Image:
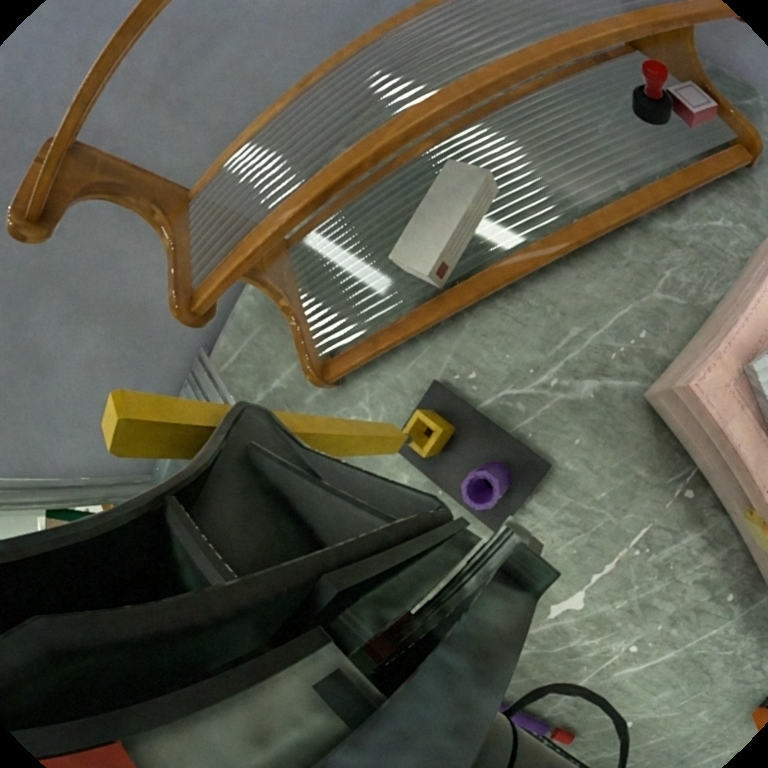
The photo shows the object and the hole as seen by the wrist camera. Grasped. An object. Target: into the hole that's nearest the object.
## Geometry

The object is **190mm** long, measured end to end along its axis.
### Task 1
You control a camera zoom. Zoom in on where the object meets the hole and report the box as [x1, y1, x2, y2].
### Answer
[370, 390, 470, 490]
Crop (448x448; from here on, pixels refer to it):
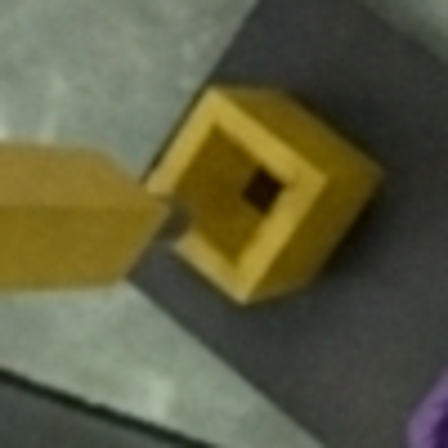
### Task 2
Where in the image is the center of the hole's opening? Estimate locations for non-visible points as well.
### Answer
(226, 195)
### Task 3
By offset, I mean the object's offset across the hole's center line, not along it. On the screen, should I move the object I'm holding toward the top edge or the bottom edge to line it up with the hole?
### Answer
top
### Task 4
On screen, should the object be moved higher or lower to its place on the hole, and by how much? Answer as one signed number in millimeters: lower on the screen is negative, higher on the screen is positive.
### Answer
+2.8 mm
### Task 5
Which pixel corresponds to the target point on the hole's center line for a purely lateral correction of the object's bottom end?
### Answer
(169, 201)
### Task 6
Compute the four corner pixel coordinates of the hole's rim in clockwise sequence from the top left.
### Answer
(215, 124), (292, 184), (236, 266), (162, 205)
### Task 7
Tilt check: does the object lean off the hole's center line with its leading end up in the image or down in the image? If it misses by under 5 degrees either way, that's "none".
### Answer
none
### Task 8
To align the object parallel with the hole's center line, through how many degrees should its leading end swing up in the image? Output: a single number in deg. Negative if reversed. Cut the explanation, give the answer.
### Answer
4
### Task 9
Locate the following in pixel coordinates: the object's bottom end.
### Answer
(175, 219)
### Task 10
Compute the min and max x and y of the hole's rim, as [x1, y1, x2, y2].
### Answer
[162, 124, 292, 266]
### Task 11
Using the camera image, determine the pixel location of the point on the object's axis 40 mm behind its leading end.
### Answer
(45, 217)
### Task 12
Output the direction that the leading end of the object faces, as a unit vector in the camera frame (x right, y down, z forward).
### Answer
[0.49, 0.14, 0.86]
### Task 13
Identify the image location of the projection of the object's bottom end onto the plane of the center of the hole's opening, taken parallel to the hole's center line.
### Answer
(231, 211)
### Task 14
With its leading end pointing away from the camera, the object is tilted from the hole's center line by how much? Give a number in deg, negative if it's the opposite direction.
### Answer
1
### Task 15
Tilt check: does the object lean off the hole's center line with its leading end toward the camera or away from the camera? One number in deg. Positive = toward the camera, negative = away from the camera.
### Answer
-1
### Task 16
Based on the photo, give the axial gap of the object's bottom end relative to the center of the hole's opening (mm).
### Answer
21.7 mm
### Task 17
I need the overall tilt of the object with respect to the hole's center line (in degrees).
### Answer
4 degrees
